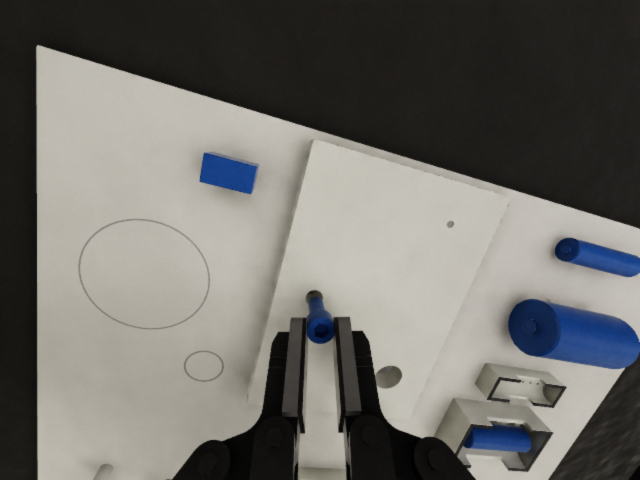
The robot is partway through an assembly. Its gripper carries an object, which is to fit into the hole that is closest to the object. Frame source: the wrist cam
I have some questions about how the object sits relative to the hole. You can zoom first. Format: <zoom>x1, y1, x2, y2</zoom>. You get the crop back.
<zoom>260, 280, 360, 380</zoom>
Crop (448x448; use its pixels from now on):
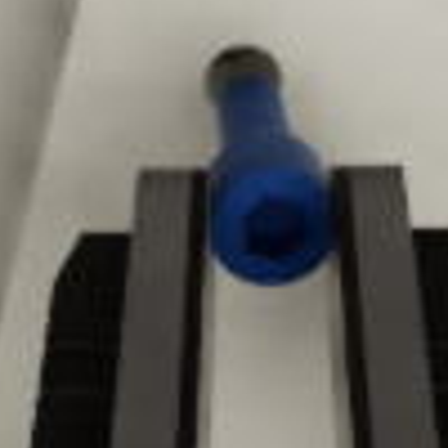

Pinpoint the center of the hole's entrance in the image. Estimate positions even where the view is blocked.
[242, 81]

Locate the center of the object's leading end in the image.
[249, 105]

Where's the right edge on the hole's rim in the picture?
[280, 73]

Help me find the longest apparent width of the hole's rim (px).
77

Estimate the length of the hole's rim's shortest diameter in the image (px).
66

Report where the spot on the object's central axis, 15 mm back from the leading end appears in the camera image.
[262, 168]

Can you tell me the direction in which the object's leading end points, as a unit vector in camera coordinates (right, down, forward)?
[-0.10, -0.21, 0.97]

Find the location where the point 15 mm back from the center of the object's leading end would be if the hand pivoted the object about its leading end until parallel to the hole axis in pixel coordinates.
[265, 181]

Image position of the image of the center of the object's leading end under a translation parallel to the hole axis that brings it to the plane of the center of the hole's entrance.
[246, 92]

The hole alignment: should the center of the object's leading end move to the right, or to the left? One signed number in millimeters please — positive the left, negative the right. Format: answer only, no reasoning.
0.1

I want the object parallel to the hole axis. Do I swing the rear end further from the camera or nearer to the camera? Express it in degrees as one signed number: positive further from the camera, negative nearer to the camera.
6

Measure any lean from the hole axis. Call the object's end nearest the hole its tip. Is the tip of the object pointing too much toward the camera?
No

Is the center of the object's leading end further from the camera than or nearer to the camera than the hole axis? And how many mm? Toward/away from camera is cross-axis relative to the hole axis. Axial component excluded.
1.5 mm further

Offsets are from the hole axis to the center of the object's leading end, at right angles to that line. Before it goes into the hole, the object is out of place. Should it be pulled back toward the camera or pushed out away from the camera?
Pulled back
